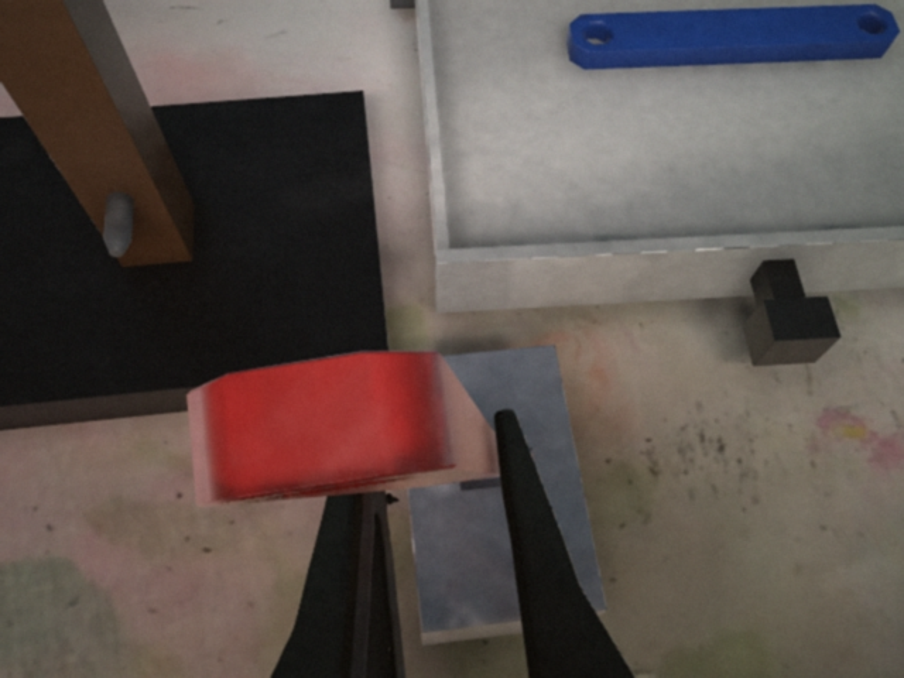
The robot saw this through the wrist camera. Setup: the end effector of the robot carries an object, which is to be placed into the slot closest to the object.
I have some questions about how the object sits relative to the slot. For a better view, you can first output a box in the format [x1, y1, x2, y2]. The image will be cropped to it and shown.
[320, 260, 620, 560]
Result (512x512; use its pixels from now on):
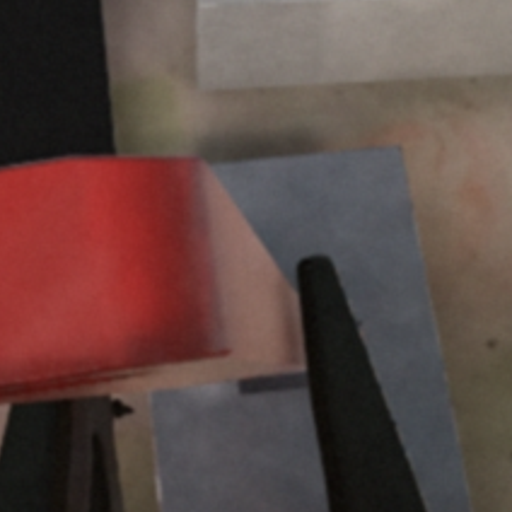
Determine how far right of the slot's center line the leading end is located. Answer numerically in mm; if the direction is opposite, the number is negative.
-8.4
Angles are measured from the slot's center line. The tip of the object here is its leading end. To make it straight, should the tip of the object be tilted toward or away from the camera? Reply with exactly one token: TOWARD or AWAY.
TOWARD
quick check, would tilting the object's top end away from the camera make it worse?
no
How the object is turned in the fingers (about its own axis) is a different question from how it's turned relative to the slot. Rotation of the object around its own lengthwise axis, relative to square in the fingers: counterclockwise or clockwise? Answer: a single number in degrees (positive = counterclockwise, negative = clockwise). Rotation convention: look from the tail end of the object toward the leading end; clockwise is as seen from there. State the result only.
+1
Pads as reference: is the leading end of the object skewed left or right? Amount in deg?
0°
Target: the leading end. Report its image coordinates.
x=248, y=348
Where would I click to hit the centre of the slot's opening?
x=301, y=357
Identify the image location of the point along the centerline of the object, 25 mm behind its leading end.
x=234, y=344
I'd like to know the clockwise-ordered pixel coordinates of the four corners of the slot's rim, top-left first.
x=231, y=334, x=362, y=319, x=372, y=380, x=239, y=395
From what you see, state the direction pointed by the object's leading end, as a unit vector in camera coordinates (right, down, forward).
[0.09, 0.17, 0.98]
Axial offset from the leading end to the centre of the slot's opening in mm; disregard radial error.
3.4 mm
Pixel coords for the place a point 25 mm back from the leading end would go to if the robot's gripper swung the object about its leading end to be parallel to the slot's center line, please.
x=255, y=293
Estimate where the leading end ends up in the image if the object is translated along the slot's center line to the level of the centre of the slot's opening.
x=247, y=354
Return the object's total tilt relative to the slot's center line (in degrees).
18
